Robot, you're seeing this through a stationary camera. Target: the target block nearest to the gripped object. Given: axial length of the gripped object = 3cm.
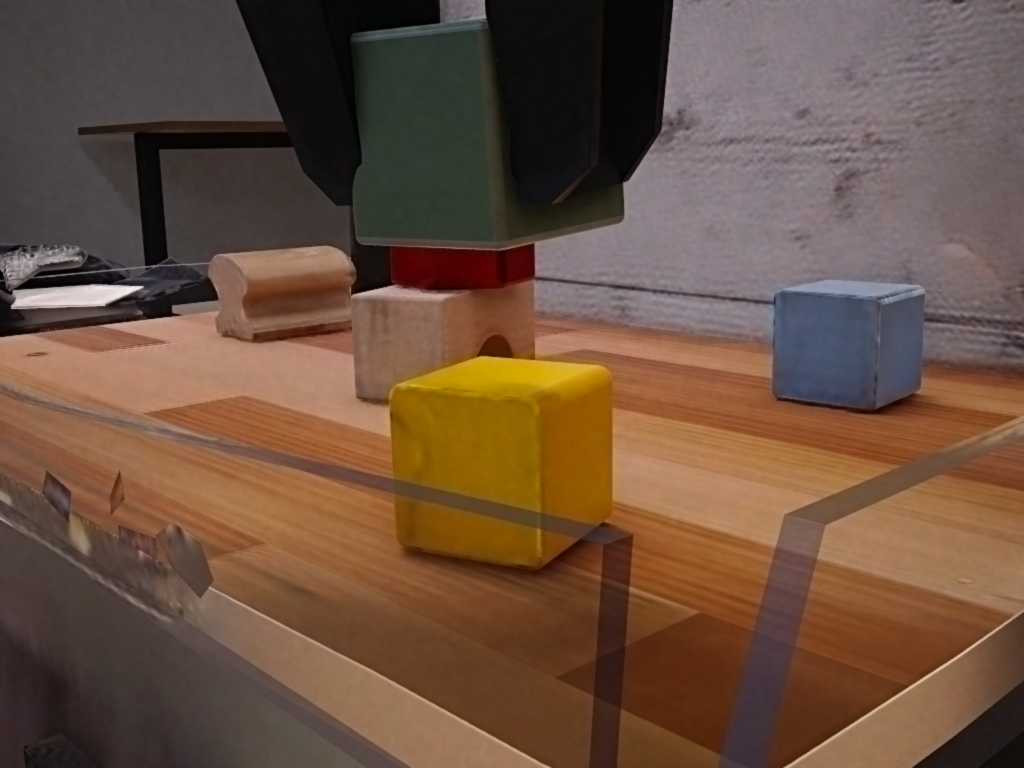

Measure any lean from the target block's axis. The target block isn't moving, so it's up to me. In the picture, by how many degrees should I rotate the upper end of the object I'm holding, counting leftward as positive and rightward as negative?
-2.3°

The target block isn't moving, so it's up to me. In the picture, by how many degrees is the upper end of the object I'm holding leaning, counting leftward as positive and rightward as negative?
2.3°

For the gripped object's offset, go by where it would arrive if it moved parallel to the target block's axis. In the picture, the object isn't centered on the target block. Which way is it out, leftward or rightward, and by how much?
Leftward, 1 mm

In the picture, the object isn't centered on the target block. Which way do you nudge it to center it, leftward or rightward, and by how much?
Rightward, 1 mm

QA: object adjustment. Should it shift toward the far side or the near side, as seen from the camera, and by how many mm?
Far side, 21 mm

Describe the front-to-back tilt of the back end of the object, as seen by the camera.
Leaning toward the camera
